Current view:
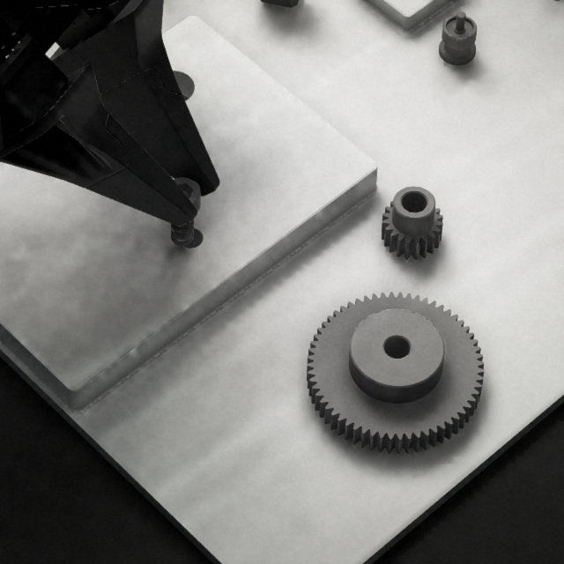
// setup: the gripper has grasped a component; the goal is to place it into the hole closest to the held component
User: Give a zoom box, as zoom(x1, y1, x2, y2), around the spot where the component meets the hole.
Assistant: zoom(120, 180, 220, 280)
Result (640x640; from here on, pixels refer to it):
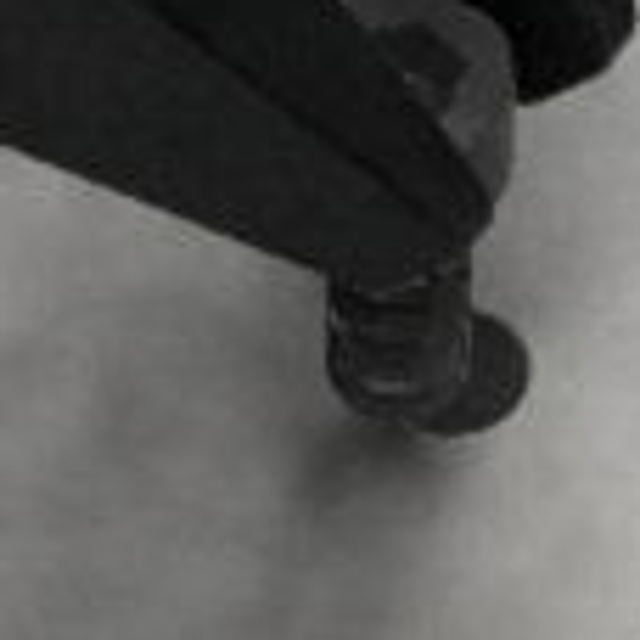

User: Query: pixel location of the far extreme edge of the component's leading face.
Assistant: (395, 307)

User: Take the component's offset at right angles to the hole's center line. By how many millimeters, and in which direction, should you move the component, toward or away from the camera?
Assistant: 2.1 mm away from the camera

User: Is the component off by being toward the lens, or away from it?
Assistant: Toward the lens, 2.1 mm.

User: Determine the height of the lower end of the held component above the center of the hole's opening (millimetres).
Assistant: 3.3

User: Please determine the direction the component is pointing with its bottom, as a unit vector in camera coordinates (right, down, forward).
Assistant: [-0.04, 0.56, 0.83]

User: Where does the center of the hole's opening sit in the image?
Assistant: (451, 370)

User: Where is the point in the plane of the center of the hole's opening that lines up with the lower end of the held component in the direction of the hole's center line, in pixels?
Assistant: (399, 401)

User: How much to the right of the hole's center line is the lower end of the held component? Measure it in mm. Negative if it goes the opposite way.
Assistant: -3.1

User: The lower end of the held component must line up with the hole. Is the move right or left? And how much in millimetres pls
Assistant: 3.1 mm right

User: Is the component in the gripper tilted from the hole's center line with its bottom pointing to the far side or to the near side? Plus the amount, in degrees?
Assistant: 1.9° to the far side

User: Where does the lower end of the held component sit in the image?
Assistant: (397, 366)

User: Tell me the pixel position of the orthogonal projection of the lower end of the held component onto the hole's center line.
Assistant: (449, 335)

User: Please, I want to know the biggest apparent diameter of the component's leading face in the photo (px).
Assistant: 143

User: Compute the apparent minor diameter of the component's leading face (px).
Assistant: 116

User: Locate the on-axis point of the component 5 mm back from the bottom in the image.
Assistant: (398, 316)
